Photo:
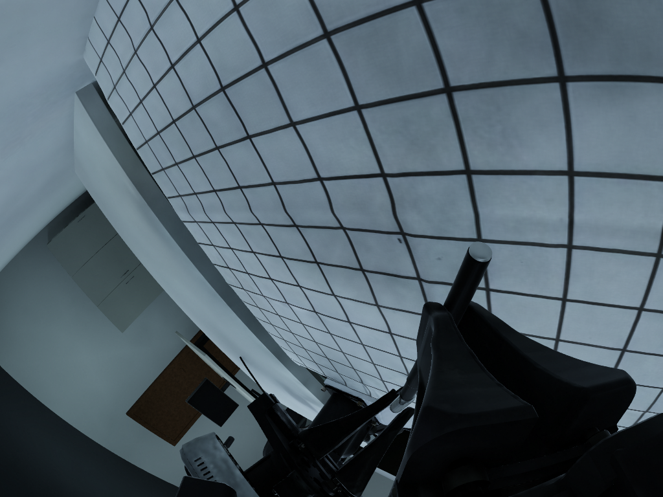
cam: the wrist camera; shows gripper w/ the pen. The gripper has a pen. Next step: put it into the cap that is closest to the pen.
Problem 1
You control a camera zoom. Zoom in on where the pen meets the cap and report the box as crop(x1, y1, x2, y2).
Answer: crop(360, 340, 460, 440)
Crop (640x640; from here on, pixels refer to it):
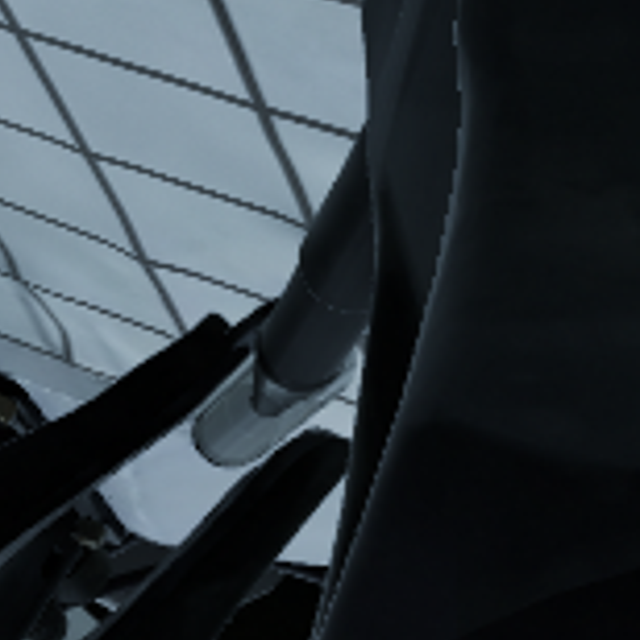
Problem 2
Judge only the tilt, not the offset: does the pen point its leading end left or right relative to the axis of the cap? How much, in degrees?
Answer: 0.5° right
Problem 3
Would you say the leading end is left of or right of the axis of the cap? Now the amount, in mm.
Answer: 6 mm left
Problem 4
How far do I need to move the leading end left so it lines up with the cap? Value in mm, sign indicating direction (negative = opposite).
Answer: -6
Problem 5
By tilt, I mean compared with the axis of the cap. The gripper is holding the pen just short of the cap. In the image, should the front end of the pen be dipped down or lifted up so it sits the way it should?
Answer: up
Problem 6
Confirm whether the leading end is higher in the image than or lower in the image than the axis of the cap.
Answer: Lower
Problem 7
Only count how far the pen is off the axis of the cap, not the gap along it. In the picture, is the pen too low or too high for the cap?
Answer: It's too low in the picture.
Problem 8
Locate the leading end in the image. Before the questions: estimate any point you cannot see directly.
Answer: [268, 402]
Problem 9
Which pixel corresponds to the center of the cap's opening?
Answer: [311, 357]
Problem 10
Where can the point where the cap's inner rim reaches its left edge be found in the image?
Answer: [267, 360]
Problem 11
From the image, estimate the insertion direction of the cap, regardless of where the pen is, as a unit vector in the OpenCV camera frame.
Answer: [-0.02, 0.62, 0.79]
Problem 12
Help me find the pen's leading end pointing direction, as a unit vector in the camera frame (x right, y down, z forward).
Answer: [-0.01, 0.71, 0.70]
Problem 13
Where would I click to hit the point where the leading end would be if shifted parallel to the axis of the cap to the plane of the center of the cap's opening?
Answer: [259, 411]
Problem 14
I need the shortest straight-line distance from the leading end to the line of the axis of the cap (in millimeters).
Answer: 8
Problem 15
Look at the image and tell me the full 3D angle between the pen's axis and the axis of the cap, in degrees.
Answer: 7.4
